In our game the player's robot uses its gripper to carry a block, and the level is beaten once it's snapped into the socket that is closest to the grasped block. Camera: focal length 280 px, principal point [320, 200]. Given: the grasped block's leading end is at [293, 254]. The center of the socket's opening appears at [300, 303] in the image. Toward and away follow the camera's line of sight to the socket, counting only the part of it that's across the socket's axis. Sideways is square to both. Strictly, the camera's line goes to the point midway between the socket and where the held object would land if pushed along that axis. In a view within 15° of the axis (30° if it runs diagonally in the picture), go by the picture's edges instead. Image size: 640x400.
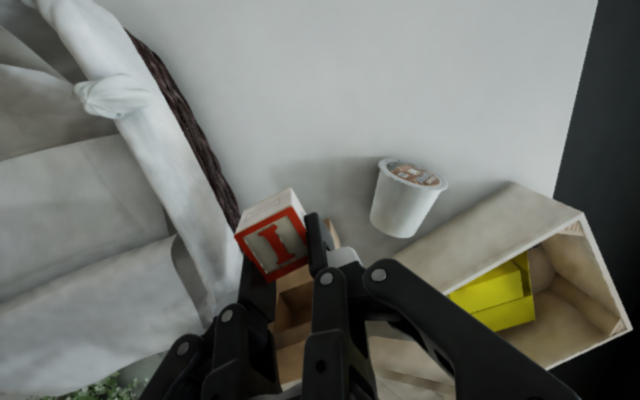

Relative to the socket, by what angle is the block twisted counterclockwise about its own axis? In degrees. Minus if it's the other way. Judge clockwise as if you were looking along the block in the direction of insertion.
6
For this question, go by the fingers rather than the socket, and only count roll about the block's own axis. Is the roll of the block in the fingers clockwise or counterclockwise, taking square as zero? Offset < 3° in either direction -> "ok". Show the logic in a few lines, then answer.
Across its leading end, its midline runs from [268, 266] to [318, 242]
Square in the fingers, that would run from [268, 264] to [318, 243]
So it's rolled about 7° counterclockwise
Answer: Counterclockwise
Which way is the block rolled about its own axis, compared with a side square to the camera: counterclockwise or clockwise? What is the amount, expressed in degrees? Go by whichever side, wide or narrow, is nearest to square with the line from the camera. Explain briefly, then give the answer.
Across its leading end, its midline runs from [268, 266] to [318, 242]
Square to the camera, that would run from [268, 270] to [316, 239]
So it's rolled about 14° clockwise
Answer: Clockwise, 14°
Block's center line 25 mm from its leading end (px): [269, 215]
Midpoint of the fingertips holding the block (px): [289, 237]
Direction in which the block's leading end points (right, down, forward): [0.44, 0.83, 0.34]
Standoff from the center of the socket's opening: 26.9 mm
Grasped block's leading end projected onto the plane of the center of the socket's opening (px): [313, 292]
